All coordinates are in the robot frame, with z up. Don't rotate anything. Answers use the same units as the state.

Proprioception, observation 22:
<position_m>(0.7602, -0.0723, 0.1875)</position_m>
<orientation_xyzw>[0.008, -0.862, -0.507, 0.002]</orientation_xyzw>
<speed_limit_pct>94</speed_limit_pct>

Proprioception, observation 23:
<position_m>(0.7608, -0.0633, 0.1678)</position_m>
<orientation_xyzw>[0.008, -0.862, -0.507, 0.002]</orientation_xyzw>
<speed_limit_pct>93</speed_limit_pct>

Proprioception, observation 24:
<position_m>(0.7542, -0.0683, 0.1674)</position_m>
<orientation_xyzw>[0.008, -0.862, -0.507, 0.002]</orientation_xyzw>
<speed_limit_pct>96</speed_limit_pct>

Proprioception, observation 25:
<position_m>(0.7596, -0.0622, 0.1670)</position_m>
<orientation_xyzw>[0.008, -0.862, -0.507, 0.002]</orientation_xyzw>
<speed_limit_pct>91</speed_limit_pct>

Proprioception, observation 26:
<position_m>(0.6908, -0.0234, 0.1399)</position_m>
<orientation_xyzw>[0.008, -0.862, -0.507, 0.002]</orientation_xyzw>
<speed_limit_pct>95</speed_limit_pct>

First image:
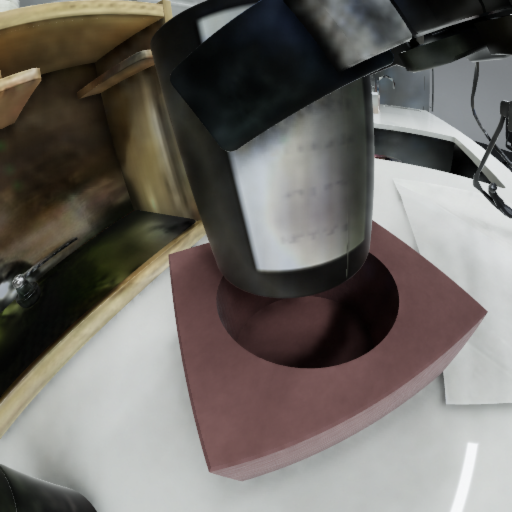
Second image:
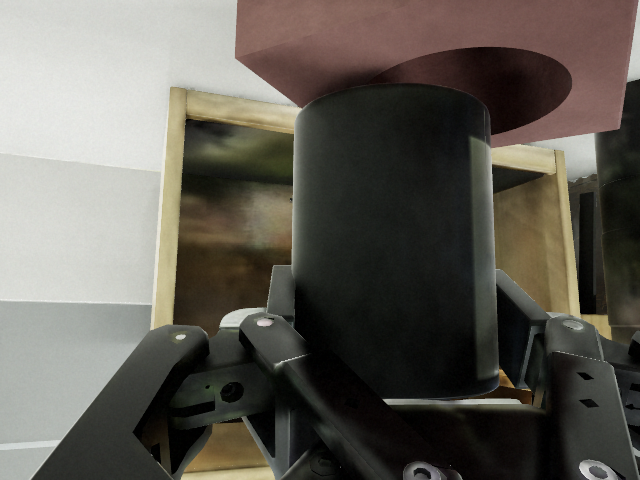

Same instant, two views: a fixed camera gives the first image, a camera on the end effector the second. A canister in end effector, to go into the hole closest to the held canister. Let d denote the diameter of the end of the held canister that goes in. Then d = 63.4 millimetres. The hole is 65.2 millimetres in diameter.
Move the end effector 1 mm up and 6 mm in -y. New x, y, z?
(0.6908, -0.0294, 0.1409)
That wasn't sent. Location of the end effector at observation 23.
(0.7608, -0.0633, 0.1678)
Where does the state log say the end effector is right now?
(0.6908, -0.0234, 0.1399)
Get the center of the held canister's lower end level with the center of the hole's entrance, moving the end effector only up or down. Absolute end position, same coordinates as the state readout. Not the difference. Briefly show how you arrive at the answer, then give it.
Now at (0.6908, -0.0234, 0.1399)
Move by (0.0000, 0.0000, -0.0025)
x: 0.6908 + 0.0000 = 0.6908
y: -0.0234 + 0.0000 = -0.0234
z: 0.1399 - 0.0025 = 0.1374
Answer: (0.6908, -0.0234, 0.1374)
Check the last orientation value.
[0.008, -0.862, -0.507, 0.002]
